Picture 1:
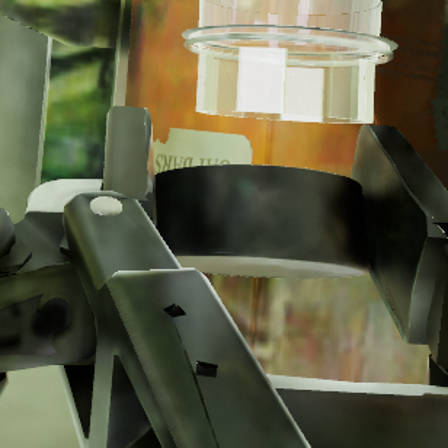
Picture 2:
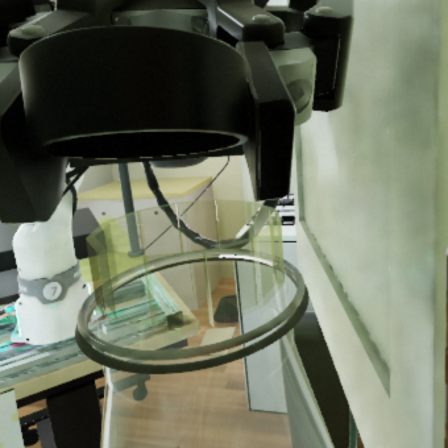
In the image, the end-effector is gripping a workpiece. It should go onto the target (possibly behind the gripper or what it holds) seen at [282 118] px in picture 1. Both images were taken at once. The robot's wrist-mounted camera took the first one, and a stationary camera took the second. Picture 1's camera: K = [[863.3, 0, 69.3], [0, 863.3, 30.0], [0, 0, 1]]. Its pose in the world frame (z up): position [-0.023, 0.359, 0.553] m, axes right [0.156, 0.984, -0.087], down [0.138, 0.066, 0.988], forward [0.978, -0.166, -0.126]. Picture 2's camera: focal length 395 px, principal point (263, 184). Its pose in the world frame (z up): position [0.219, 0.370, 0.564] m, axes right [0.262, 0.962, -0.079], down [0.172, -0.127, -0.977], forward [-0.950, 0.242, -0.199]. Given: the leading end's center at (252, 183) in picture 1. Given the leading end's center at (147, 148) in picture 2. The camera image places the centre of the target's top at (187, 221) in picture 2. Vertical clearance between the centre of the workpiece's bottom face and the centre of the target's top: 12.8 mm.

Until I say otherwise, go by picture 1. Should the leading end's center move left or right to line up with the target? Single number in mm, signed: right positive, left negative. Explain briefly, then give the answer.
Leading end at (252, 183), target at (282, 118)
Gap along the axis ≈ 12.8 mm
Pushed straight on, it lands at (257, 114)
Its miss has a component of 25.2 px left
Scale that way ≈ 5.4 px/mm
Offset = 25.2 / 5.4 = 4.7 mm
Final answer: 4.7
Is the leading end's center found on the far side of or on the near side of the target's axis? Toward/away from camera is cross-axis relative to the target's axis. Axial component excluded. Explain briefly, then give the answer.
Picture 1: leading end at (252, 183), target at (282, 118)
Picture 2: leading end at (147, 148), target at (187, 221)
Let g be the gap along the axis, d the offset away from picture 1's camera, and s the offset to the right in picture 1
s ≈ -4.7 mm
In picture 1 it looks 12.3 mm out along the axis: 1.0 g + 0.05 d = 12.3
In picture 2 it looks 14.5 mm out along the axis: 0.96 g - 0.27 d + 0.03 s = 14.5
Solving: g = 12.7 mm, d = -8.9 mm
Final answer: Near side
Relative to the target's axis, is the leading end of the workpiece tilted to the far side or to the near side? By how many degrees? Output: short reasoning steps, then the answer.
If it were straight, the workpiece would be seen about 92° from end-on
It's seen about 80° from end-on
Its back end leans 92 - 80 = 12° to the near side, so its leading end points to the far side
Final answer: 12 deg to the far side
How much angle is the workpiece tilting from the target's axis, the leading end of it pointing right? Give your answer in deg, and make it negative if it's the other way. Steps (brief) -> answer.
Leading end at (252, 183)
10 mm back along its center line: (253, 238)
If it were straight, that would be at (249, 238)
The difference has a component of 4.3 px right
At about 5.65 px/mm, that's 4.3 / 5.65 = 0.8 mm
Its back end leans asin(0.8 / 10) = 5° that way, so its leading end points left
Final answer: -5
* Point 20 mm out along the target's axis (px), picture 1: (276, 222)
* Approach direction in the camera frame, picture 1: [0.09, -0.99, 0.13]
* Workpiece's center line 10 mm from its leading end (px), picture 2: (144, 95)
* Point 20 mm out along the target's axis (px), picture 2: (173, 106)
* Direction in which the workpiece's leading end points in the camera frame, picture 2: [0.07, 1.00, -0.01]
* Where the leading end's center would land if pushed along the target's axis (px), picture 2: (156, 214)
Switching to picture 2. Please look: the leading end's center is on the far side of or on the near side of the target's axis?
Far side
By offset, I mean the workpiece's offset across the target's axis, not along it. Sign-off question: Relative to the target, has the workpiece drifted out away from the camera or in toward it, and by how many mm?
Out away from the camera, 8.4 mm
